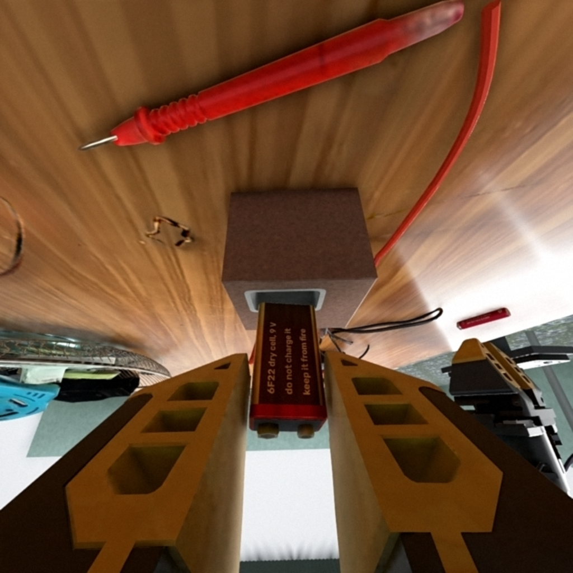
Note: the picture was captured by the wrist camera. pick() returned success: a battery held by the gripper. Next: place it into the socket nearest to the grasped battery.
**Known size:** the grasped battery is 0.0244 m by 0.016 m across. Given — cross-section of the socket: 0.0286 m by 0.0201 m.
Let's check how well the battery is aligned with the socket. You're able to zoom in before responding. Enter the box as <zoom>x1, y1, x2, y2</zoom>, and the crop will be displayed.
<zoom>130, 240, 390, 500</zoom>
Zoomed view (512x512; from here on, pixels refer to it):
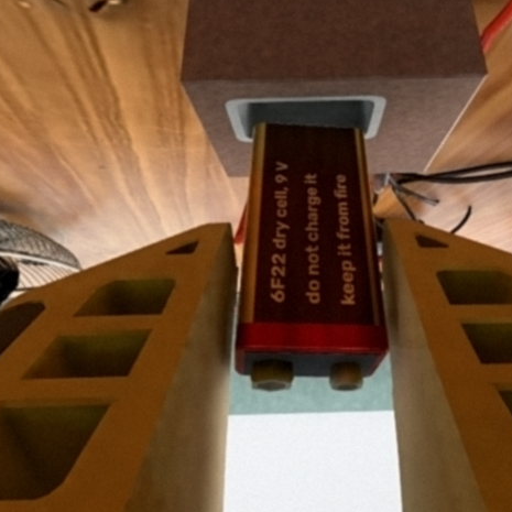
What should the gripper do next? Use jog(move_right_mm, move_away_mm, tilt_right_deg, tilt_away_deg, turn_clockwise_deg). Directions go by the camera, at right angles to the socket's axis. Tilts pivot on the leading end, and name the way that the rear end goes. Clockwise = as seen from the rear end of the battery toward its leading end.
jog(0.1, -6.1, 1, 17, -6)
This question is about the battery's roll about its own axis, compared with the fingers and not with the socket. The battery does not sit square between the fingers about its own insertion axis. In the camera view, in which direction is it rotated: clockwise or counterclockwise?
Clockwise
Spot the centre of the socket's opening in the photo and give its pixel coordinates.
[306, 121]
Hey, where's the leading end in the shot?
[306, 145]
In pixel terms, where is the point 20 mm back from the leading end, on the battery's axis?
[307, 224]
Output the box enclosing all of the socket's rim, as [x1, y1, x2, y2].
[234, 99, 376, 139]
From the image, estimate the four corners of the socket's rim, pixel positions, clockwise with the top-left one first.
[234, 102], [376, 99], [366, 136], [246, 139]
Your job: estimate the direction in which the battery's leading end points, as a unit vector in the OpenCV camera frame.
[-0.01, -0.72, 0.70]
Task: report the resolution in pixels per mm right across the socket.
4.5
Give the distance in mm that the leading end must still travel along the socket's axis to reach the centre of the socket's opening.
3 mm
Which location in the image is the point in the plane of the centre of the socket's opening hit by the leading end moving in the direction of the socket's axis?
[306, 131]
